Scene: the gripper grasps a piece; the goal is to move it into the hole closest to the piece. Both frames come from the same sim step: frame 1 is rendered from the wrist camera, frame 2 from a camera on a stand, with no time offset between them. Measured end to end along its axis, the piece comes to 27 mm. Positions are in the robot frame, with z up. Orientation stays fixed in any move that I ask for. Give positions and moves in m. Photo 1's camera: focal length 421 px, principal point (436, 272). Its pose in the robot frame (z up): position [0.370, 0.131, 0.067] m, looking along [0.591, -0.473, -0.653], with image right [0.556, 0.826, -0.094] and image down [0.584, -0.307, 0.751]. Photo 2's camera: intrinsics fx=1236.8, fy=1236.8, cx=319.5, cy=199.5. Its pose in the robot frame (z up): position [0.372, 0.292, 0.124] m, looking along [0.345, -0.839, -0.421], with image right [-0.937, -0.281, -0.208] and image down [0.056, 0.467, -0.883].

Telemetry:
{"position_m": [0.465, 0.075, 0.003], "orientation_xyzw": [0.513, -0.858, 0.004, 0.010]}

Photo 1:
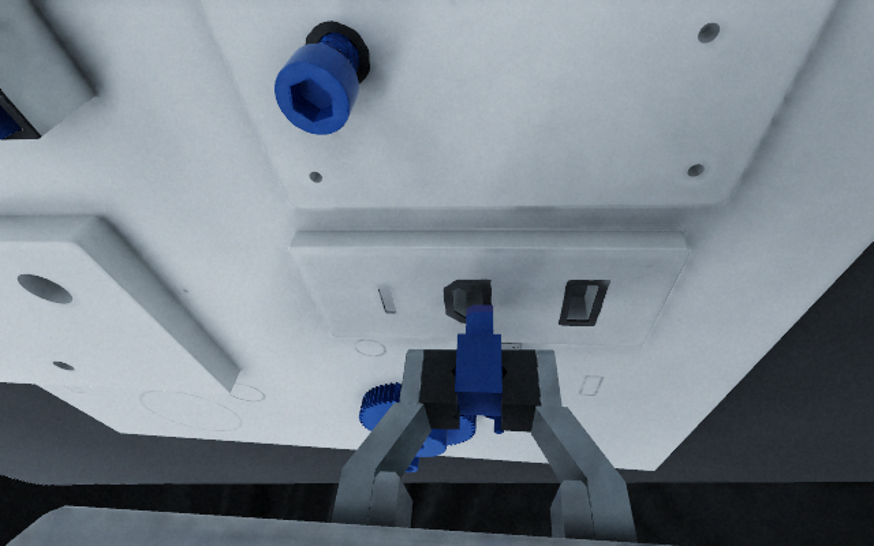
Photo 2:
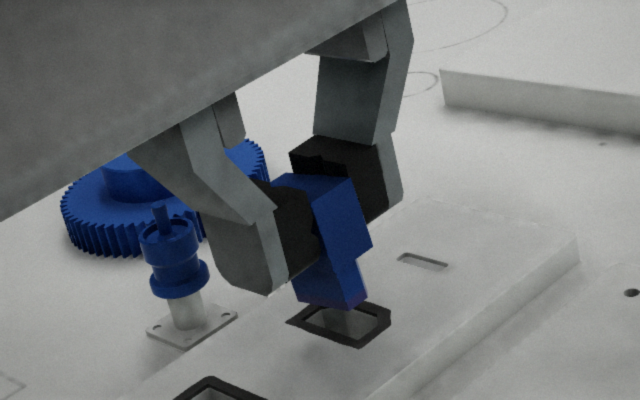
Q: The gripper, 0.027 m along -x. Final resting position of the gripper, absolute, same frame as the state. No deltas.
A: [0.438, 0.075, 0.003]
